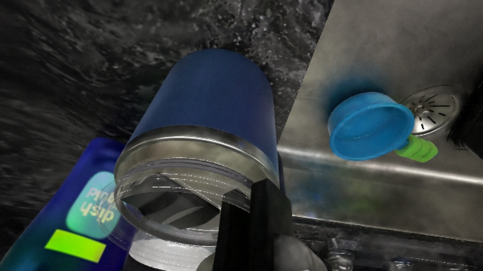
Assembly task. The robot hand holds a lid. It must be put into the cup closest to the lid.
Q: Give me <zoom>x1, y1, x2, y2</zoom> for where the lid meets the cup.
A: <zoom>30, 21, 280, 271</zoom>
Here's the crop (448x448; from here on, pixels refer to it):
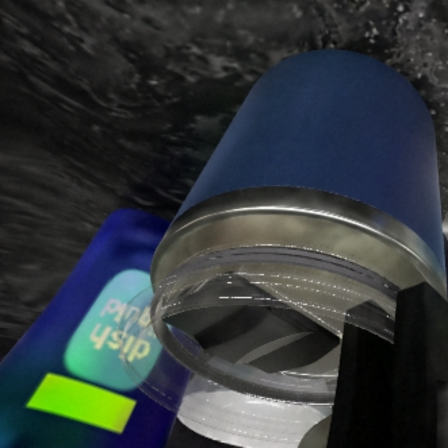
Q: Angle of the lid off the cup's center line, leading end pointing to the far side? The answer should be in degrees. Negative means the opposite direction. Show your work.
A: If it were straight, the lid would be seen about 60° from end-on
It's seen about 60° from end-on
Its tail end leans 60 - 60 = 0°
Answer: 0
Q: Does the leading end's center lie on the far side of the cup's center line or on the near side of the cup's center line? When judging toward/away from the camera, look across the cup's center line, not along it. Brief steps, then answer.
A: Leading end at [297, 328], cup at [300, 314]
Gap along the axis ≈ 2.8 mm
Pushed straight in, it lands at [298, 320]
Its miss has a component of 6.4 px to the far side
Scale that way ≈ 1.75 px/mm
Offset = 6.4 / 1.75 = 3.7 mm
Answer: Far side
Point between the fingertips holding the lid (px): [406, 315]
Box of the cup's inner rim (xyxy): [159, 217, 436, 377]
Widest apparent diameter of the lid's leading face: 268 px
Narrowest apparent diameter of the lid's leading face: 143 px
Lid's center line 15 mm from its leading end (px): [286, 375]
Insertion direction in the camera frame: [0.05, -0.67, 0.74]
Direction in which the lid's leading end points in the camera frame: [0.05, -0.67, 0.74]
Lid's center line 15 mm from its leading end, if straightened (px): [286, 375]
